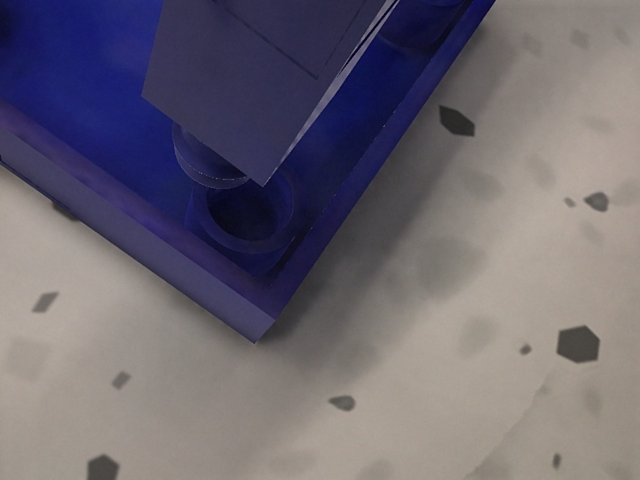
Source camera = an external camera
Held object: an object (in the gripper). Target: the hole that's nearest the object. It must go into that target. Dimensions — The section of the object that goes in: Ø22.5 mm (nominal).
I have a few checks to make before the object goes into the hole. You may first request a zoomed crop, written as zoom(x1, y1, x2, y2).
zoom(0, 0, 390, 390)
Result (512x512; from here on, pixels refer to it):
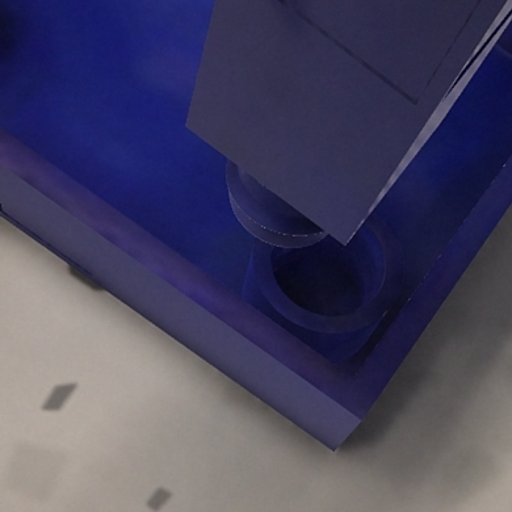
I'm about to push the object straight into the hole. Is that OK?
Not yet. Swing the object's tail end 4 deg left and 3 deg closer to the camera, pivoting on its bottom. Move the object 12.4 mm right and 5.2 mm farther from the camera. Then push it straight in.
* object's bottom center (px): [285, 198]
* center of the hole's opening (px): [329, 261]
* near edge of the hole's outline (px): [310, 312]
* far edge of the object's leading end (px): [302, 154]
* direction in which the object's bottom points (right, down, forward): [-0.34, 0.35, 0.87]
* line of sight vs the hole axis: 25 deg
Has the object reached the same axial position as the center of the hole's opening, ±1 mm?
no
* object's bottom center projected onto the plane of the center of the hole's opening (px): [266, 260]
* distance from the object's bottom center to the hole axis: 13.5 mm
